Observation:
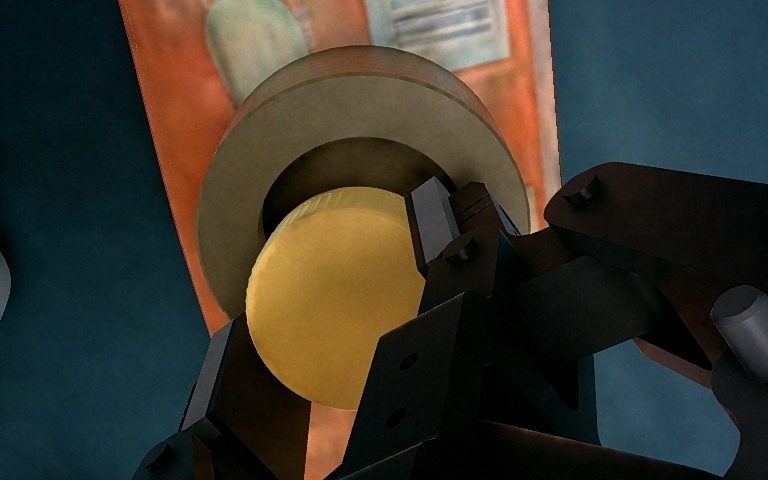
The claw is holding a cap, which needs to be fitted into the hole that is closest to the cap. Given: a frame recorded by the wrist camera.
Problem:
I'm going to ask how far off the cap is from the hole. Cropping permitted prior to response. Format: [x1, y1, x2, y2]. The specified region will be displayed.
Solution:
[50, 10, 520, 480]
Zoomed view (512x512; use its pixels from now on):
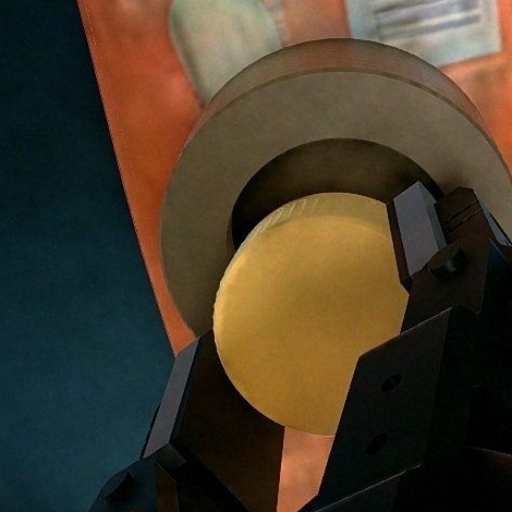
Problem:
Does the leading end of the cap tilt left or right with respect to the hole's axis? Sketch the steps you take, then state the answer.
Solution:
Leading end at [337, 299]
10 mm back along its center line: [333, 316]
If it were straight, that would be at [337, 324]
The difference has a component of 4.0 px left
At about 5.81 px/mm, that's 4.0 / 5.81 = 0.7 mm
Its back end leans asin(0.7 / 10) = 4° that way, so its leading end points right
Answer: Right
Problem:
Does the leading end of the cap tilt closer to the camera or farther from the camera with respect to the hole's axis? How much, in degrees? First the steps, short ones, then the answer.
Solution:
Leading end at [337, 299]
10 mm back along its center line: [333, 316]
If it were straight, that would be at [337, 324]
The difference has a component of 7.5 px closer to the camera
At about 5.18 px/mm, that's 7.5 / 5.18 = 1.4 mm
Its back end leans asin(1.4 / 10) = 8° that way, so its leading end points farther from the camera
Answer: 8° farther
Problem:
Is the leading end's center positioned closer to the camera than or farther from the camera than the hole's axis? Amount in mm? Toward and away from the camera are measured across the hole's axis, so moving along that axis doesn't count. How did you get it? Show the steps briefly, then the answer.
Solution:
Leading end at [337, 299], hole at [341, 249]
Gap along the axis ≈ 3.2 mm
Pushed straight in, it lands at [337, 291]
Its miss has a component of 42.3 px farther from the camera
Scale that way ≈ 4.98 px/mm
Offset = 42.3 / 4.98 = 8.5 mm
Answer: 8.5 mm farther
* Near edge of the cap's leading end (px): [337, 191]
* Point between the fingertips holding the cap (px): [333, 320]
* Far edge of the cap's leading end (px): [336, 400]
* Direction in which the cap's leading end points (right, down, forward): [0.04, -0.25, 0.97]
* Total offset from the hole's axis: 8.5 mm
